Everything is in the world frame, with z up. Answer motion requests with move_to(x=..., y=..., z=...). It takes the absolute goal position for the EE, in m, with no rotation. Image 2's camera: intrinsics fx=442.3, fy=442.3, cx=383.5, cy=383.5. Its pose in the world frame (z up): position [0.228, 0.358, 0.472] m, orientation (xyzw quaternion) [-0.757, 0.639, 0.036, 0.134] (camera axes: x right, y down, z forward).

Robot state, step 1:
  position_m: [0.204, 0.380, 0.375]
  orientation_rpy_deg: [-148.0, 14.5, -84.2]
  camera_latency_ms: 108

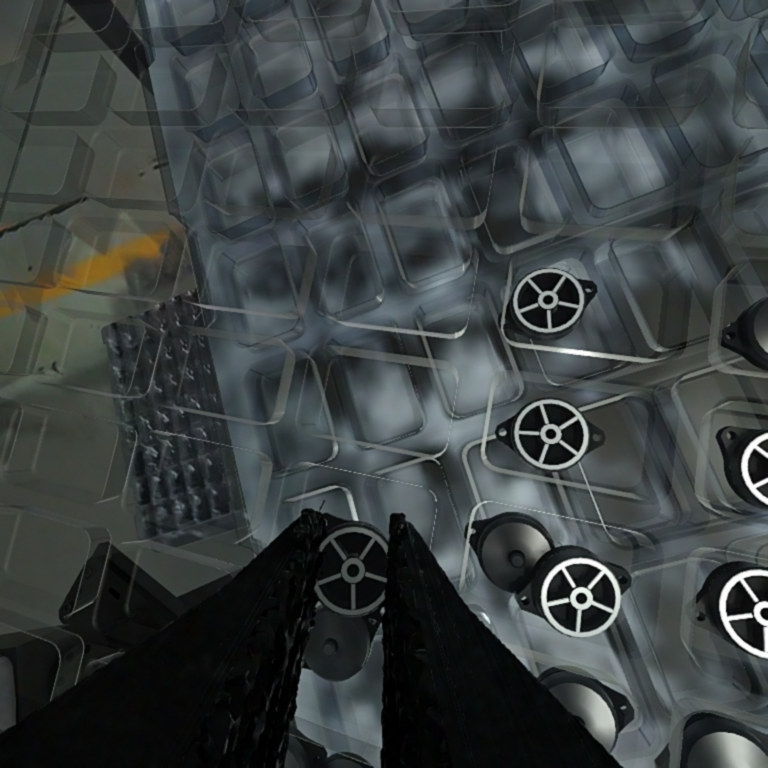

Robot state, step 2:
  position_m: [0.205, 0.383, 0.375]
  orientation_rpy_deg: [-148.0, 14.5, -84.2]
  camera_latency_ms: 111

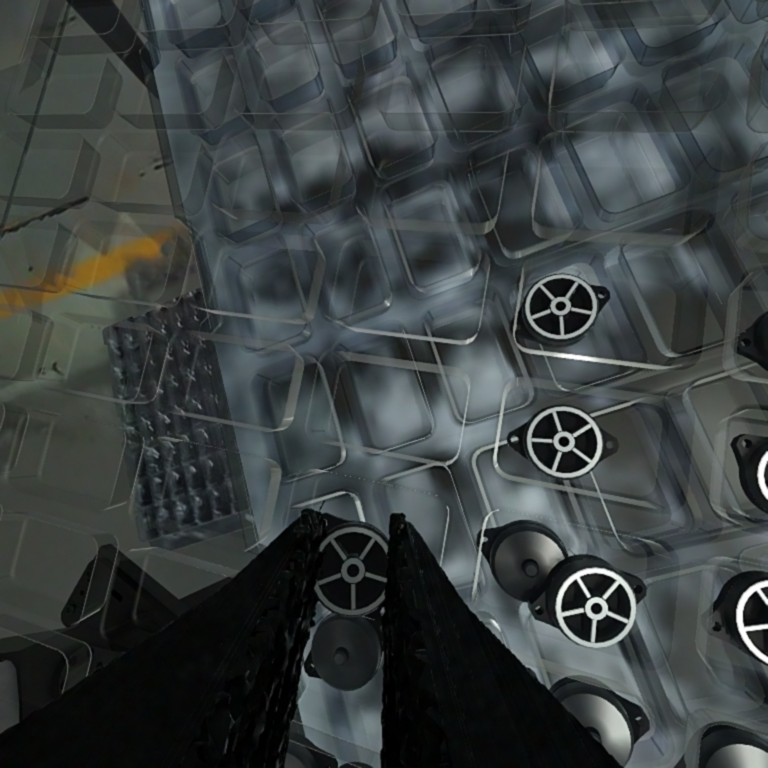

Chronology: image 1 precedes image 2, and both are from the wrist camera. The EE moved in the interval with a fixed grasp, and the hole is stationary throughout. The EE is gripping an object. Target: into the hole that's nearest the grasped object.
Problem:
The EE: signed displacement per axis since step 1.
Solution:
[0.001, 0.003, 0.000]
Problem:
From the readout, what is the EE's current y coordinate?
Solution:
0.383
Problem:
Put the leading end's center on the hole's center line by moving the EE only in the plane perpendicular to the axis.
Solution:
move_to(x=0.209, y=0.385, z=0.375)
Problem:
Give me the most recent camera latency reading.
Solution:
111 ms
